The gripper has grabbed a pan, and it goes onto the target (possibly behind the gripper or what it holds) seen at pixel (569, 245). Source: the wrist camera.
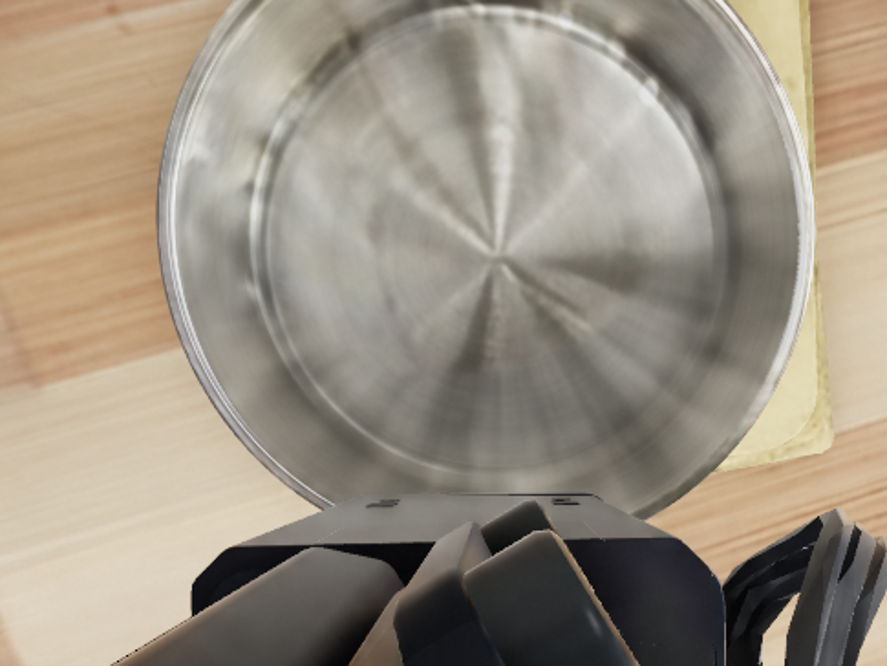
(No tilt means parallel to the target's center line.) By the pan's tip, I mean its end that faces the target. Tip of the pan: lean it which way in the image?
Left
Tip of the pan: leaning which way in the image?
Right
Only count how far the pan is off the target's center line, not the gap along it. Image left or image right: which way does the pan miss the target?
Image left
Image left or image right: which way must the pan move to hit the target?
Image right
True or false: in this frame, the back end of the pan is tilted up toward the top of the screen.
True
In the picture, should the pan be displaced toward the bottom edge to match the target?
No
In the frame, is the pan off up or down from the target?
down
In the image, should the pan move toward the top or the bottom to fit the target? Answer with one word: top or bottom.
top
